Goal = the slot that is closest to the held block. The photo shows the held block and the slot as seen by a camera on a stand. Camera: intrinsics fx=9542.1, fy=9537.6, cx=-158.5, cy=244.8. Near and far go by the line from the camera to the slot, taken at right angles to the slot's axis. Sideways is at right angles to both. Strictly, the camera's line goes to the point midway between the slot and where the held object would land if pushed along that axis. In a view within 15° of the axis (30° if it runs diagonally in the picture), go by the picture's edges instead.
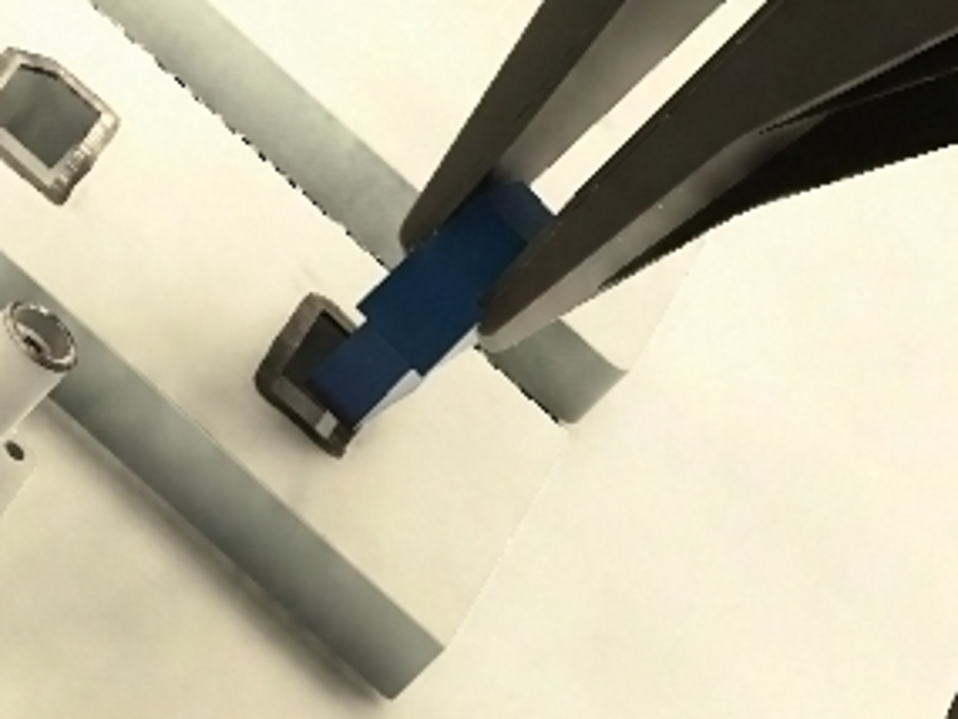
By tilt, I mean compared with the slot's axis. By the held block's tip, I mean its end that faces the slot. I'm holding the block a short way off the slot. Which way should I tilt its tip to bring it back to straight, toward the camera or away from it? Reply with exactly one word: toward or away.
away
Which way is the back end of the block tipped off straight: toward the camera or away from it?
The back end is tipped away from the camera.
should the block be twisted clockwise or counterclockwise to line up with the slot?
counterclockwise
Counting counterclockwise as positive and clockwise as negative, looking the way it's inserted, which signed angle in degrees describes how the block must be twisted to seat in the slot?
12°
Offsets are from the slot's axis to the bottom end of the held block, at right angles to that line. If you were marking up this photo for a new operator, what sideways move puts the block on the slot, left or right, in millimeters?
Left, 3.3 mm
